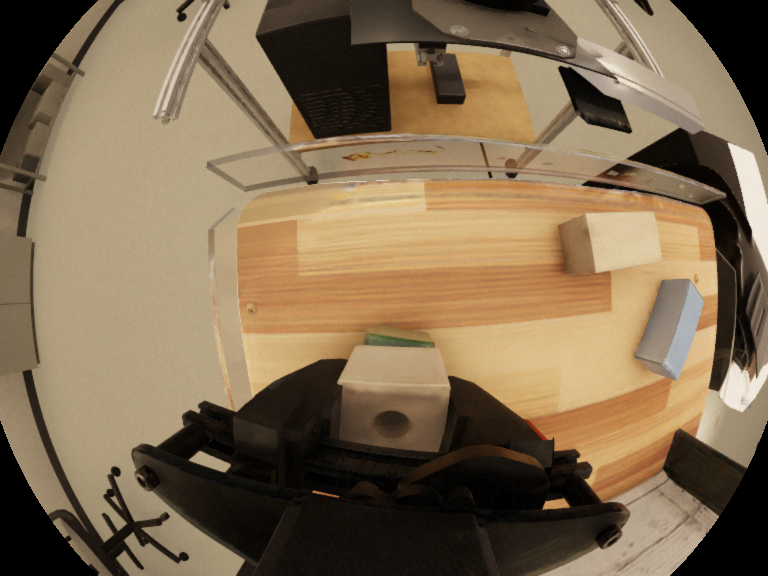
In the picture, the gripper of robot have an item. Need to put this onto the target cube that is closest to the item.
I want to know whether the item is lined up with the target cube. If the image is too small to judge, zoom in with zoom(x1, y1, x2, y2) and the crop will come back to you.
zoom(300, 280, 470, 450)
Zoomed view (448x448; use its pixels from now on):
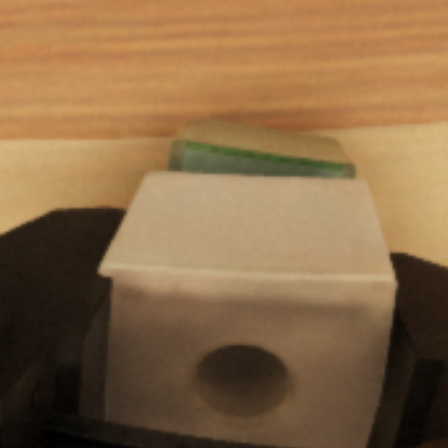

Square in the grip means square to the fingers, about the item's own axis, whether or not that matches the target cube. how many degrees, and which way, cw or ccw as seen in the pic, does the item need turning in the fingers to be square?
5.8° cw

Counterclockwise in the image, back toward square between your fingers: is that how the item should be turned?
No

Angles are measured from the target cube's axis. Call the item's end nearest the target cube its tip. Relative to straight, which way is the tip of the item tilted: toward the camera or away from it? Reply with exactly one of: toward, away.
toward

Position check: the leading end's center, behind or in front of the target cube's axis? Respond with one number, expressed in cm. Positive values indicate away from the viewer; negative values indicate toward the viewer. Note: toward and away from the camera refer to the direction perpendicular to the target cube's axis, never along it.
0.01

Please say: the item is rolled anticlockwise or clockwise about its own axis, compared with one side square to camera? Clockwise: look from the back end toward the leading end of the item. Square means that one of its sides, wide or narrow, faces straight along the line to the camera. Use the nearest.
Anticlockwise

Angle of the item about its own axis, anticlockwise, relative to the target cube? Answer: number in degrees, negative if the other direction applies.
6.5

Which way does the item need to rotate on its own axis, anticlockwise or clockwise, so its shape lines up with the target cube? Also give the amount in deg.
Clockwise, 6.5 degrees

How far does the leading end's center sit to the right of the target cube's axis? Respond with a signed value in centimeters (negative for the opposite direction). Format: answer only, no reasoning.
0.05

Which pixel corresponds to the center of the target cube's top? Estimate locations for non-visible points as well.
(250, 243)

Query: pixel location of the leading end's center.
(252, 268)

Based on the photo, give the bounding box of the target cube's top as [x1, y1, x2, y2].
[148, 138, 357, 338]

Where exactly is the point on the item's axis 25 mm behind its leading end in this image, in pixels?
(243, 371)

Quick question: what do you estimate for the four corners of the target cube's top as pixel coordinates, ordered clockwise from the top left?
(171, 138), (357, 165), (324, 338), (148, 313)

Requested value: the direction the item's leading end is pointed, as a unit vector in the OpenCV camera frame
[0.08, -0.16, 0.98]

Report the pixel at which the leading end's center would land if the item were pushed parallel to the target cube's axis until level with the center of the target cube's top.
(253, 244)
